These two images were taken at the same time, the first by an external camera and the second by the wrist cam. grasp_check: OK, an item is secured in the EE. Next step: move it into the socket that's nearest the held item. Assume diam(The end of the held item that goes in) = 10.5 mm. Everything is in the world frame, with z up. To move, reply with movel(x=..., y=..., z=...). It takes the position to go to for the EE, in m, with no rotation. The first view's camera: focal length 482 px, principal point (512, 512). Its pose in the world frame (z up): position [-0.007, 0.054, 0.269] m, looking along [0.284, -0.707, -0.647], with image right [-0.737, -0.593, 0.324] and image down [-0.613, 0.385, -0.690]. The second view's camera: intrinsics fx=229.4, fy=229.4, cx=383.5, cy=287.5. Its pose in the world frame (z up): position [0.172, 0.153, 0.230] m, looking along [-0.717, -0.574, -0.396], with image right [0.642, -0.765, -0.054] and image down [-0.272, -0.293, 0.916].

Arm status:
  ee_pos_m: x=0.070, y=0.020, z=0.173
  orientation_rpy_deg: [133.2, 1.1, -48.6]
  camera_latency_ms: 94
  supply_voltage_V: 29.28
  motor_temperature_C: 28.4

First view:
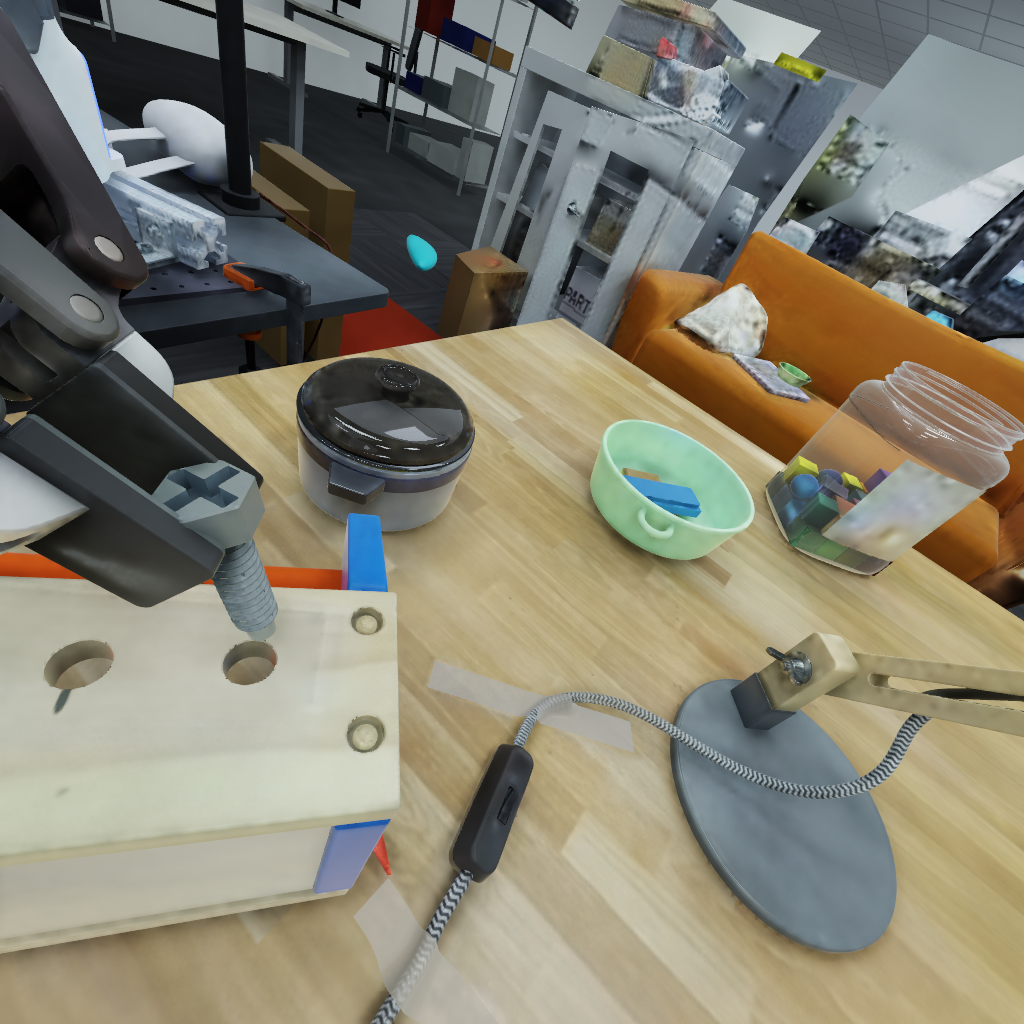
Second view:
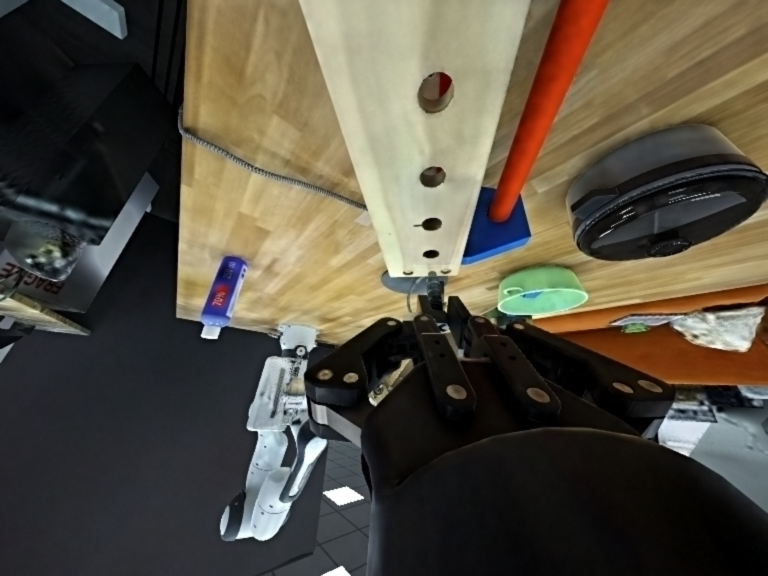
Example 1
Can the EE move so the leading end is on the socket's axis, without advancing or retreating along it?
movel(x=0.072, y=0.023, z=0.173)
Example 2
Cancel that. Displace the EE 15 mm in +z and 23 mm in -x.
movel(x=0.047, y=0.020, z=0.188)
